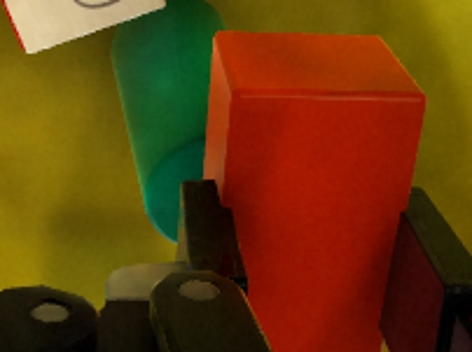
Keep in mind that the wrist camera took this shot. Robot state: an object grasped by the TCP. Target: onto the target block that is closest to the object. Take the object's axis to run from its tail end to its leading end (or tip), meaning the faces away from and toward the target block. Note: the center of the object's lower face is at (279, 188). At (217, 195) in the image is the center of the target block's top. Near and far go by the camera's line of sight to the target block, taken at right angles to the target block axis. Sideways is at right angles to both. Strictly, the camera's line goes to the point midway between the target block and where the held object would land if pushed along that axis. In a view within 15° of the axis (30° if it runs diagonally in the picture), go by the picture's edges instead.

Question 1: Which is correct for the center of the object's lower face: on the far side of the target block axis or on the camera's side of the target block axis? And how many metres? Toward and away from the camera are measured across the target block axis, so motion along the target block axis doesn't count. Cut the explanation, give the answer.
0.0030 m to the camera's side
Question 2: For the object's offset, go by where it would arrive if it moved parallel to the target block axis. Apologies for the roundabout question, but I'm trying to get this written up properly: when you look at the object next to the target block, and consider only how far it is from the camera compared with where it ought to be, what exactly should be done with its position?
Move it farther from the camera
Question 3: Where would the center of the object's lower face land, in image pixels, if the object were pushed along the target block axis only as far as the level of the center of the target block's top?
(269, 163)
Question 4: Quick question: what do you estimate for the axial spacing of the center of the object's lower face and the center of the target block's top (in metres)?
0.0082
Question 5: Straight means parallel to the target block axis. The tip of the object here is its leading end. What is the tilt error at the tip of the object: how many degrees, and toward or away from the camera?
12° away from the camera
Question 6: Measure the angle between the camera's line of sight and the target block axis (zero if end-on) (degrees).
38
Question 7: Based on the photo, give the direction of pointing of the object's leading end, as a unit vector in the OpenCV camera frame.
[0.00, -0.47, 0.89]
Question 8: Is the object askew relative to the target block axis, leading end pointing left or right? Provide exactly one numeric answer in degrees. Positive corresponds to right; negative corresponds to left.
2
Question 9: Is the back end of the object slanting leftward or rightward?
It slants leftward.
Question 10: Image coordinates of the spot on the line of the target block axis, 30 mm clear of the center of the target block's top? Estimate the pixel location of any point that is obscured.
(250, 298)
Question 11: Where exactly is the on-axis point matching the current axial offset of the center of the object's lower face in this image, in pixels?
(225, 220)
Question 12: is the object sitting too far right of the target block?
yes
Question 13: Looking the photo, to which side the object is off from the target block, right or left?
Right
